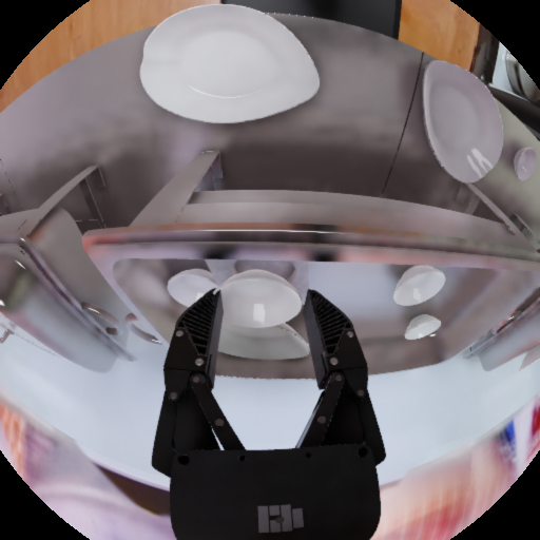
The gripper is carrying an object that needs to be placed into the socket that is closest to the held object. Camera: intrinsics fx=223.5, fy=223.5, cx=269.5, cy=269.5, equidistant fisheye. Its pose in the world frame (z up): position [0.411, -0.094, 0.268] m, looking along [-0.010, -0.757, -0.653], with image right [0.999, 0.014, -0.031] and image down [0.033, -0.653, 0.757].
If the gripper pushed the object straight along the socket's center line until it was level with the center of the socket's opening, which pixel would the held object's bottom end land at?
(257, 270)

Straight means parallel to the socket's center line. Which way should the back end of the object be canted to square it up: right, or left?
It should be canted left.

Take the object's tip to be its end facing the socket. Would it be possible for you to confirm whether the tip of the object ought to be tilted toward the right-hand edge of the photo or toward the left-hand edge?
It ought to be tilted toward the right-hand edge.

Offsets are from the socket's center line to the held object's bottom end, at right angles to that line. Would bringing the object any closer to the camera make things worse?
Yes

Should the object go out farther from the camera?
Yes

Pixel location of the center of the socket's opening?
(264, 274)

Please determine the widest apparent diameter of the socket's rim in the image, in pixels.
64 px

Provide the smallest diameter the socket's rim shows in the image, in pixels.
41 px

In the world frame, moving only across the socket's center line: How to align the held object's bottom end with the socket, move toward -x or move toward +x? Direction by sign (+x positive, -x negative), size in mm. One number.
5.4

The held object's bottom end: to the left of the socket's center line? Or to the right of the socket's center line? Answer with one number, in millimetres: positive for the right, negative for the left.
-5.7

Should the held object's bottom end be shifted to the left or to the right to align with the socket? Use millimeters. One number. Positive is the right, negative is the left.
5.7

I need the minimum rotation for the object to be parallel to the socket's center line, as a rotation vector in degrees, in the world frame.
[0, -3, 0]

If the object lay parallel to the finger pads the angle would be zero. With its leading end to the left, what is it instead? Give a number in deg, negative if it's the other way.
0

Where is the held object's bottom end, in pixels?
(256, 283)

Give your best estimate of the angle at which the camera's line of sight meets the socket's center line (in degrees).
50 degrees

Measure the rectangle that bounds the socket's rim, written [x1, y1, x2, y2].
[232, 251, 296, 293]

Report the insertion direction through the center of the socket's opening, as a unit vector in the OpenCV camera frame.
[0.03, -0.76, 0.65]

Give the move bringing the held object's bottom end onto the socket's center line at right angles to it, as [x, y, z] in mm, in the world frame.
[5.4, -5.9, 0.0]

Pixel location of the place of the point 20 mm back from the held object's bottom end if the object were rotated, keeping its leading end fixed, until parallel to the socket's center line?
(254, 303)

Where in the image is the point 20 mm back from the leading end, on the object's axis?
(256, 303)

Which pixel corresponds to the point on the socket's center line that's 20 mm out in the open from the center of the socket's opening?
(262, 293)
